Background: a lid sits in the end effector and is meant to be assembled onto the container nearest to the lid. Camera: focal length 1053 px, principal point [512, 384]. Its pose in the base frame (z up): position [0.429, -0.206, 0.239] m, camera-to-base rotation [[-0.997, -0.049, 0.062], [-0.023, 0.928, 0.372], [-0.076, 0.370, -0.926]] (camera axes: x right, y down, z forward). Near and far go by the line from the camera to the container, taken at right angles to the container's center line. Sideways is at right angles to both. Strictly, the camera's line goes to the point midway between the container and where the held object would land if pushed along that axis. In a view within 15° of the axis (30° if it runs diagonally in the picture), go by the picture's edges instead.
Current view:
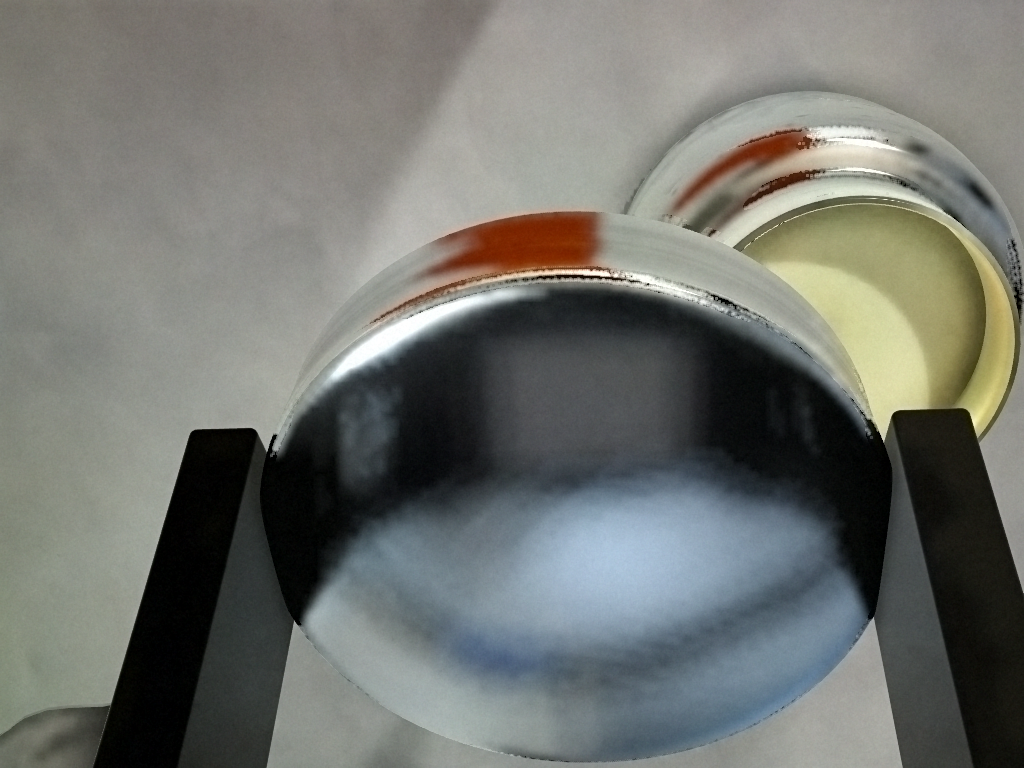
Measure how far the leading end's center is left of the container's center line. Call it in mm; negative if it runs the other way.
39.1
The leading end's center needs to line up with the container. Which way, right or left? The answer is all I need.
Right
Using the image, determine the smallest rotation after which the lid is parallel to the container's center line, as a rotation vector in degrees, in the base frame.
[10, 0, 0]
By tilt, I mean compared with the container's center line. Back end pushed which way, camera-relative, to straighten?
Toward the camera.
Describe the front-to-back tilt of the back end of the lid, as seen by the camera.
Leaning away from the camera
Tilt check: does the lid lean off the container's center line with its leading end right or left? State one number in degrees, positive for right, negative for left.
3
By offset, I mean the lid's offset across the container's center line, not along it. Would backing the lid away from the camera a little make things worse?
No
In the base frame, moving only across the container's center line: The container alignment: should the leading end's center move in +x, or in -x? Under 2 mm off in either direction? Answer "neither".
-x
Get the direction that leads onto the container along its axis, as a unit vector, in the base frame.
[0.00, 0.00, -1.00]
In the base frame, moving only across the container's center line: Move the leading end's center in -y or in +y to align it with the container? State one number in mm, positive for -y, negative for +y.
-11.8
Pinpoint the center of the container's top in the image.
[847, 361]
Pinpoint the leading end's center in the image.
[574, 479]
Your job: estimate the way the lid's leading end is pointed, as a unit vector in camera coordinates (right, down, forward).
[0.07, -0.53, 0.84]
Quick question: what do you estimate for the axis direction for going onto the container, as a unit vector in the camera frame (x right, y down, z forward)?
[0.08, -0.37, 0.93]
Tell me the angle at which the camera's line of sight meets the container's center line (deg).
24 degrees
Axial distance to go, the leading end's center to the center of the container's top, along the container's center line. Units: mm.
74.5 mm
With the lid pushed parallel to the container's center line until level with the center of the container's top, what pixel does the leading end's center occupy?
[583, 285]
